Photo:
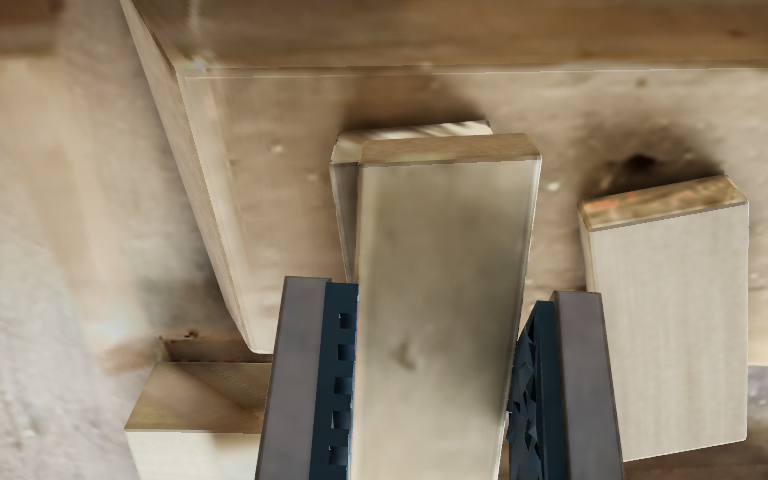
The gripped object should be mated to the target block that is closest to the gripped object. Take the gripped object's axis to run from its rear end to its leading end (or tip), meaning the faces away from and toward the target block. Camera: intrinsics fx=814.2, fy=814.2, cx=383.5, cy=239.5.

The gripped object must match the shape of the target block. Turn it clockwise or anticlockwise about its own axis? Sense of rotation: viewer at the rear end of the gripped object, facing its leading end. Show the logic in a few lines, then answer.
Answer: Across its leading end, its midline runs from (354, 297) to (506, 307)
Matched to the target block, that would run from (354, 309) to (506, 295)
So it's rolled about 10° clockwise
Answer: anticlockwise
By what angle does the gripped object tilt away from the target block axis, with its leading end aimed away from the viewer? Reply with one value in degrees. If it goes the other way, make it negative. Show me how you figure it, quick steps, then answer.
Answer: If it were straight, the gripped object would be seen about 31° from end-on
It's seen about 25° from end-on
Its rear end leans 31 - 25 = 6° toward the viewer, so its leading end points away from the viewer
Answer: 6
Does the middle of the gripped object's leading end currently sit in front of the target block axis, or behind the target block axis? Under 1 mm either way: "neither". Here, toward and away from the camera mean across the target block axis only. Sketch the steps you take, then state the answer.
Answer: Leading end at (430, 302), target block at (426, 290)
Gap along the axis ≈ 3.5 mm
Pushed straight on, it lands at (430, 290)
Its miss has a component of 0.7 px away from the viewer
Scale that way ≈ 5.66 px/mm
Offset = 0.7 / 5.66 = 0.1 mm
Answer: neither
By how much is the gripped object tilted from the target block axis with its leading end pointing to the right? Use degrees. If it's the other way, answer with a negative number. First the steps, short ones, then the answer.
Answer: Leading end at (430, 302)
10 mm back along its center line: (432, 333)
If it were straight, that would be at (431, 339)
The difference has a component of 1.5 px to the right
At about 7.26 px/mm, that's 1.5 / 7.26 = 0.2 mm
Its rear end leans asin(0.2 / 10) = 1° that way, so its leading end points to the left
Answer: -1
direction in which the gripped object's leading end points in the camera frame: [0.02, -0.35, 0.94]
